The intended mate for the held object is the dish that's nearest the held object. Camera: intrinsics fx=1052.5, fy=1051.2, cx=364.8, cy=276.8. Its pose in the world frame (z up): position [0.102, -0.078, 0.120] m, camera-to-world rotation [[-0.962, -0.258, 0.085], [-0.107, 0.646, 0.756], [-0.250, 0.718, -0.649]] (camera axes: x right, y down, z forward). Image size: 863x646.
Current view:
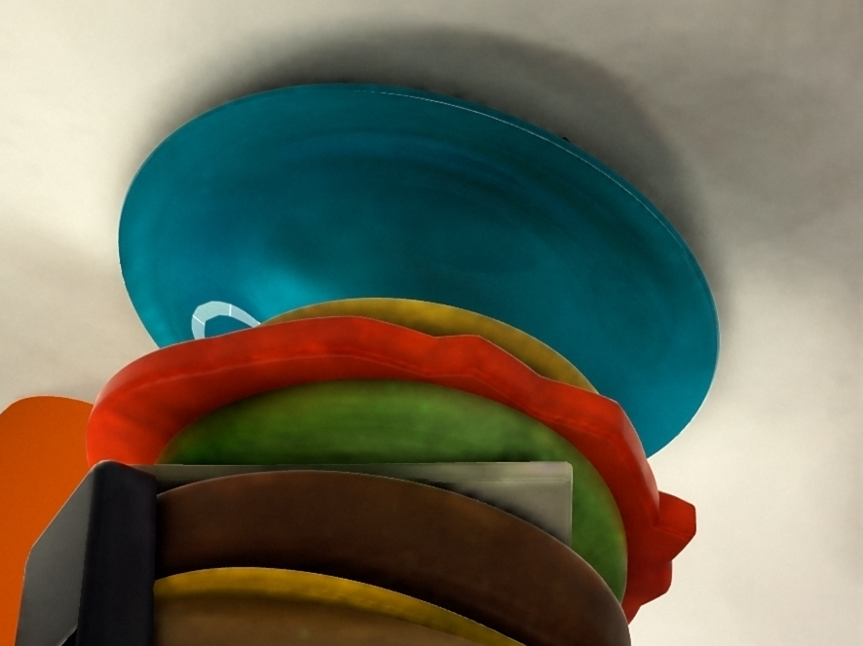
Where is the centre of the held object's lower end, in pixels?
(406, 422)

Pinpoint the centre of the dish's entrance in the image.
(401, 331)

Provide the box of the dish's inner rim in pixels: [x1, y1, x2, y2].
[142, 118, 687, 484]

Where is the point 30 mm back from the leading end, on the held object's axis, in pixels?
(374, 613)

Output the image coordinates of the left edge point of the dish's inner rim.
(141, 255)

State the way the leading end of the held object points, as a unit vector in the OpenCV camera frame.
[0.17, -0.73, 0.66]

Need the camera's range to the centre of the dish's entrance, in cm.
17.4 cm

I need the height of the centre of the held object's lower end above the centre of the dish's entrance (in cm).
2.06 cm

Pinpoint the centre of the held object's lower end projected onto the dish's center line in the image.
(371, 433)

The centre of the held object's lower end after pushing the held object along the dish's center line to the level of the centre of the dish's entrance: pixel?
(435, 319)

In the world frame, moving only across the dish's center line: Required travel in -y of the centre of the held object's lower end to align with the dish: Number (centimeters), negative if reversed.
-0.53

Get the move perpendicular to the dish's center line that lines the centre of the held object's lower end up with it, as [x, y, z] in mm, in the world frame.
[4.8, 5.3, 0.0]

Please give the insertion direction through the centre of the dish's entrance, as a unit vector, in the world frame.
[0.00, 0.00, -1.00]

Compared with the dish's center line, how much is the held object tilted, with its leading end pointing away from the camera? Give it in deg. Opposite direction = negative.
0.9

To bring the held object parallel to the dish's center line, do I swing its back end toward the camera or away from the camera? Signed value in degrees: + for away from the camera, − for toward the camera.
0.9

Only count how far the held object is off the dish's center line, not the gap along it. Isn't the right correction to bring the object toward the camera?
No

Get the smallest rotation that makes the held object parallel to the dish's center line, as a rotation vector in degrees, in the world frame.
[-1, 5, 0]

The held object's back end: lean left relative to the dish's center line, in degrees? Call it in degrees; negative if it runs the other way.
-4.9
